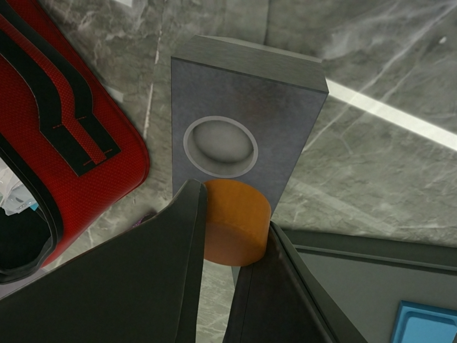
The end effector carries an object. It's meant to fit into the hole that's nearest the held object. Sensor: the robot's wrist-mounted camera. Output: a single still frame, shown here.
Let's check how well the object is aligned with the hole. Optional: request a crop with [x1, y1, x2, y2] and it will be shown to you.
[180, 80, 370, 270]
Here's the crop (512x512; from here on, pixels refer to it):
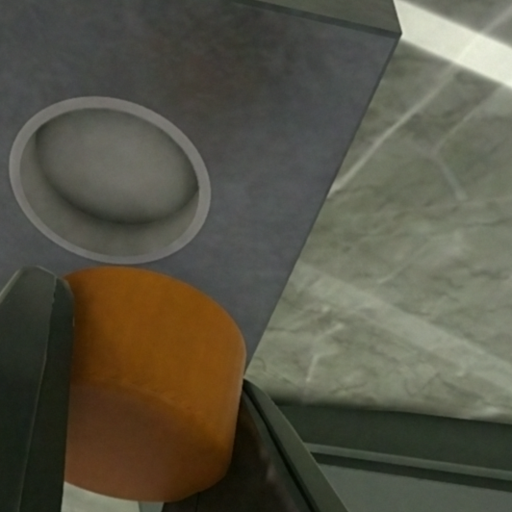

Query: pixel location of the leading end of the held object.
(137, 342)

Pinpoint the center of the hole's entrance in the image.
(107, 188)

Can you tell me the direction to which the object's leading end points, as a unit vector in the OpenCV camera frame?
[0.22, -0.68, 0.69]

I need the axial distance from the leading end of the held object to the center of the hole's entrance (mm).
32.5 mm

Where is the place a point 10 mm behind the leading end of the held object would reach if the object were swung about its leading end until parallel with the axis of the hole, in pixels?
(122, 406)

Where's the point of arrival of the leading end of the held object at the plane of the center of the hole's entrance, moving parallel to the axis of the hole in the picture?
(171, 193)

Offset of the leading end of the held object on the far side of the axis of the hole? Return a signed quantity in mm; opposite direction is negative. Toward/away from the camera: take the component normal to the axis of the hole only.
-2.8

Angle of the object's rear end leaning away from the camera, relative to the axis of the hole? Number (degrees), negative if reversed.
3

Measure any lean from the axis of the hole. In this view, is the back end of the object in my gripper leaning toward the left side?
Yes

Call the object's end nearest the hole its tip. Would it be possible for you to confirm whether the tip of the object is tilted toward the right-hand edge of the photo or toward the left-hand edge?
It is tilted toward the right-hand edge.
